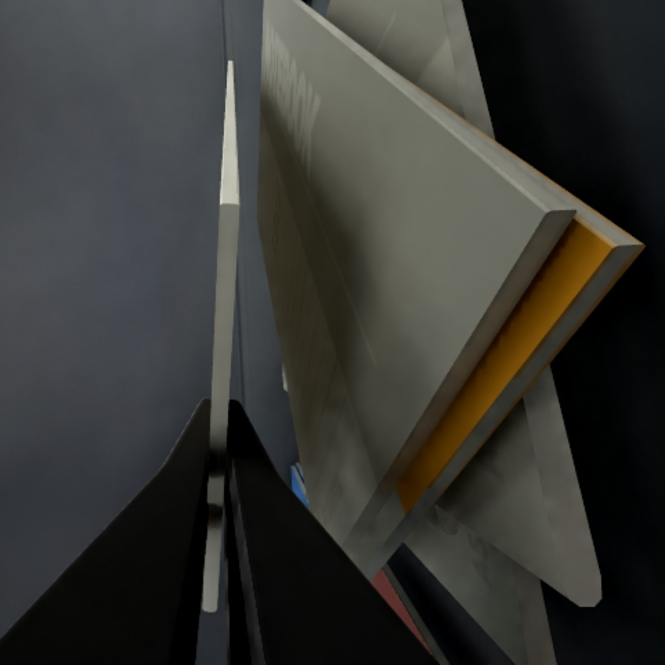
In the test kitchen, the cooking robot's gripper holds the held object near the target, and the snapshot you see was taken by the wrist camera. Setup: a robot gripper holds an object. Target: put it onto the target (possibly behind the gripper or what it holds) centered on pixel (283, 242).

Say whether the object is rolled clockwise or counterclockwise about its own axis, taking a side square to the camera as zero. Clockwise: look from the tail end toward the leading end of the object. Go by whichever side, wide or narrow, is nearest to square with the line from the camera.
clockwise
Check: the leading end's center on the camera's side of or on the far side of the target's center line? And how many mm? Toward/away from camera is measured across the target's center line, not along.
Can't tell exactly from this view: somewhere between 6.0 mm to the far side and 20.0 mm to the far side. A closer look or another angle would help.
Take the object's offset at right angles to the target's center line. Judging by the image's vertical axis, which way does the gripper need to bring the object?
Up
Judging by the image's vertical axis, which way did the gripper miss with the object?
Down
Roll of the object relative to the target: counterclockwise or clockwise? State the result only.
counterclockwise
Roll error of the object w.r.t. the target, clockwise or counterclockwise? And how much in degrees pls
9 deg counterclockwise
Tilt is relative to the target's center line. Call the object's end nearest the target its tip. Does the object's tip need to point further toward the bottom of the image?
No
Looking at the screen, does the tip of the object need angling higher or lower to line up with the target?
Higher
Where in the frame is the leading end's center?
[227, 260]
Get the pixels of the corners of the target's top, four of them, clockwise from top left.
[260, 30], [445, 367], [320, 582], [256, 221]
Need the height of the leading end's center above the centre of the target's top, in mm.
23.3
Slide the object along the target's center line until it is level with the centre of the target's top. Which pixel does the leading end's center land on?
[281, 257]
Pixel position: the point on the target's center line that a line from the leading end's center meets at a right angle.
[226, 245]
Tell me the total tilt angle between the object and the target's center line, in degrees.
5
